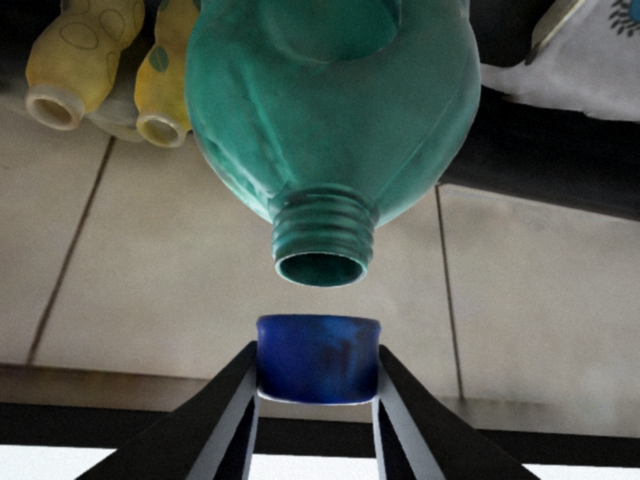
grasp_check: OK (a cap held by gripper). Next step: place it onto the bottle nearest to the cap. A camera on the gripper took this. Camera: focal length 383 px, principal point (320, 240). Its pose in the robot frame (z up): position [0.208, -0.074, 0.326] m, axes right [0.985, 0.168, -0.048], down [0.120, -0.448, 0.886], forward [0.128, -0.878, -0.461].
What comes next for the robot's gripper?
Tilt the cap's rear end 11° nearer to the camera, pivoting on its leading end. Shift the cap 2 mm nearer to the camera. Then guide it straight on.
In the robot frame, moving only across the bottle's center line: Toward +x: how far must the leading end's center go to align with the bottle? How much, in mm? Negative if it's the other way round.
0
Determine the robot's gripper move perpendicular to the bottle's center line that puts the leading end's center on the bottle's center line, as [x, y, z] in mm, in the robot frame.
[-0.5, 2.4, 0.0]
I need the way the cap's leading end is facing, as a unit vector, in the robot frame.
[-0.04, 0.19, -0.98]
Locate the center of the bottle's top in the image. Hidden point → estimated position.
(321, 271)
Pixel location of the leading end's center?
(319, 320)
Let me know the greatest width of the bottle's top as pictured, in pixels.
93 px
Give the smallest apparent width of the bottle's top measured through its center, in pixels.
36 px
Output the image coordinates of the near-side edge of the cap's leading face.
(319, 314)
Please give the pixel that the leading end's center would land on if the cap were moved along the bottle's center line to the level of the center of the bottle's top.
(321, 274)
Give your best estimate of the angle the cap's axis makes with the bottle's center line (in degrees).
11°
